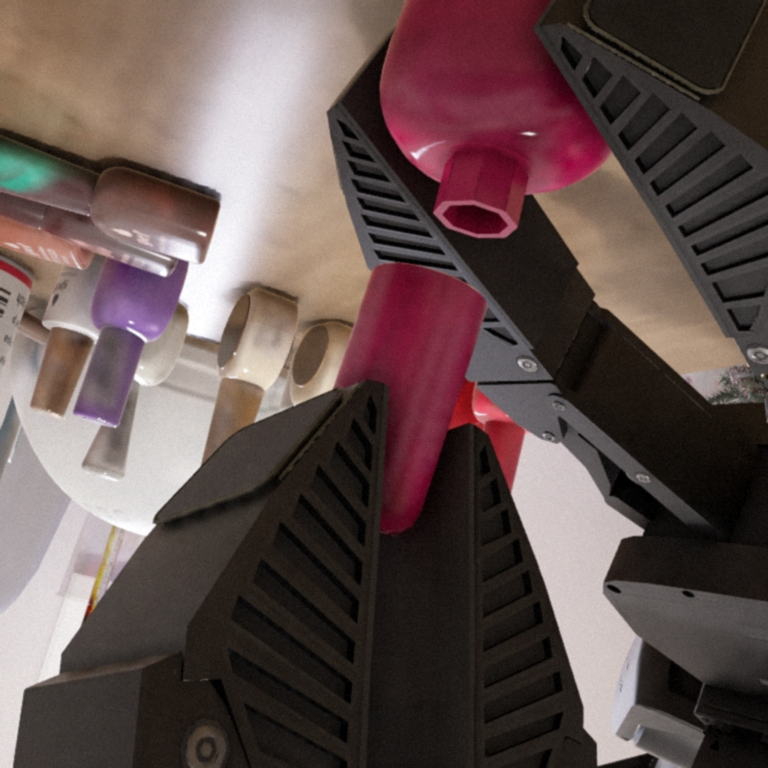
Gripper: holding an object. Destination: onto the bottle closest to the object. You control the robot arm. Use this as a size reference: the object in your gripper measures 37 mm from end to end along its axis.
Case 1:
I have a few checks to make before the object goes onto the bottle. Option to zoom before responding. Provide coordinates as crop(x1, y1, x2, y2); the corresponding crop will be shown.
crop(300, 110, 680, 490)
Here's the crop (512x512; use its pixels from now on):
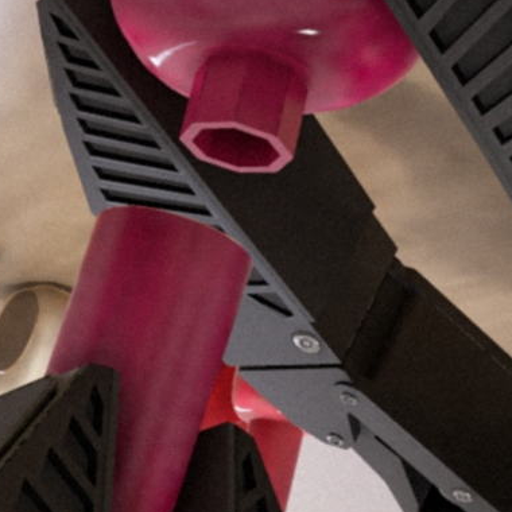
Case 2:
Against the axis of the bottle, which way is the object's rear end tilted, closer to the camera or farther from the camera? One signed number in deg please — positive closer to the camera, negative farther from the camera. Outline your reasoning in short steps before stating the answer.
If it were straight, the object would be seen about 70° from end-on
It's seen about 74° from end-on
Its rear end leans 74 - 70 = 4° farther from the camera, so its leading end points closer to the camera
So: -4
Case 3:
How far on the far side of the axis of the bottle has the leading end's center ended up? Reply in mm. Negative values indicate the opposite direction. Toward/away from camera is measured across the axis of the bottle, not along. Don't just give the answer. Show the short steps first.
Leading end at (176, 237), bottle at (236, 148)
Gap along the axis ≈ 14.7 mm
Pushed straight on, it lands at (206, 117)
Its miss has a component of 23.4 px closer to the camera
Scale that way ≈ 3.74 px/mm
Offset = 23.4 / 3.74 = 6.3 mm
So: -6.3
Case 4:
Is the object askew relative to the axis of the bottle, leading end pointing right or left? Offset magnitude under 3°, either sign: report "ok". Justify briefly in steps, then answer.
Leading end at (176, 237)
10 mm back along its center line: (148, 321)
If it were straight, that would be at (155, 321)
The difference has a component of 6.7 px left
At about 9.21 px/mm, that's 6.7 / 9.21 = 0.7 mm
Its rear end leans asin(0.7 / 10) = 4° that way, so its leading end points right
So: Right
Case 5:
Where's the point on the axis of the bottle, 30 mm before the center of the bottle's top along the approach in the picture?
(177, 389)
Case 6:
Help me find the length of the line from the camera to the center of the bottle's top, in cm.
15.0 cm
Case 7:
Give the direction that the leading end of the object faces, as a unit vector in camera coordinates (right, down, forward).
[0.31, -0.94, 0.16]
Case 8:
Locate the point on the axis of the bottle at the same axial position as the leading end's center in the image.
(208, 264)
